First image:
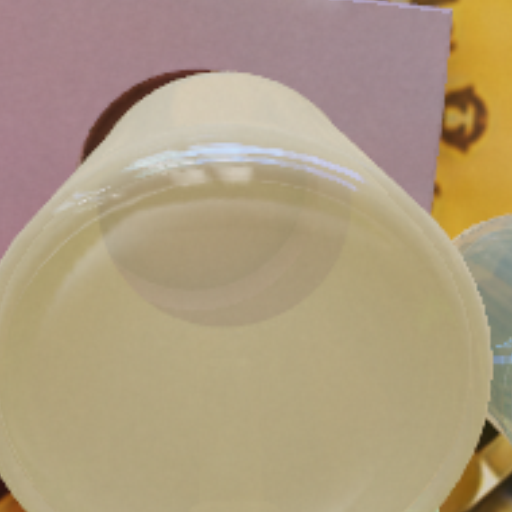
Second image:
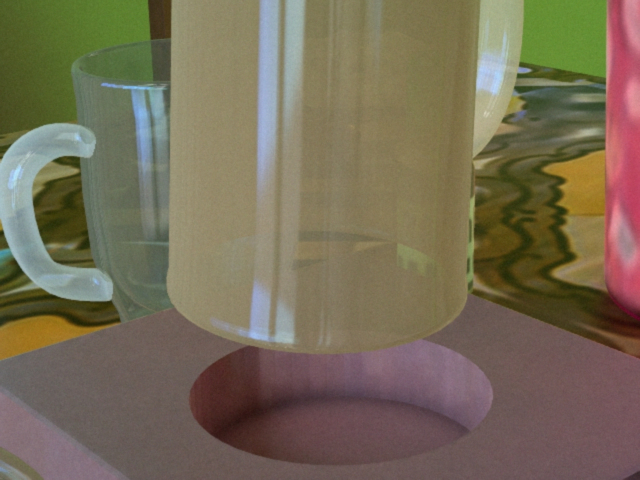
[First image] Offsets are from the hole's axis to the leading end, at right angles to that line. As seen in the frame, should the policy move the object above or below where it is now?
Below

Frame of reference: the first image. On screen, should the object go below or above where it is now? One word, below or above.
below

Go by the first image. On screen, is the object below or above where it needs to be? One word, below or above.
above

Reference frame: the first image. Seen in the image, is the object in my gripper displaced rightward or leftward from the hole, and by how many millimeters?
Rightward, 7 mm

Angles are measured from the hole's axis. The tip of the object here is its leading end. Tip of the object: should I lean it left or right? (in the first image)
Left.

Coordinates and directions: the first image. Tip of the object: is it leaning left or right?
Right.

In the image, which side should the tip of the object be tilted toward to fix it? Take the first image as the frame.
Left
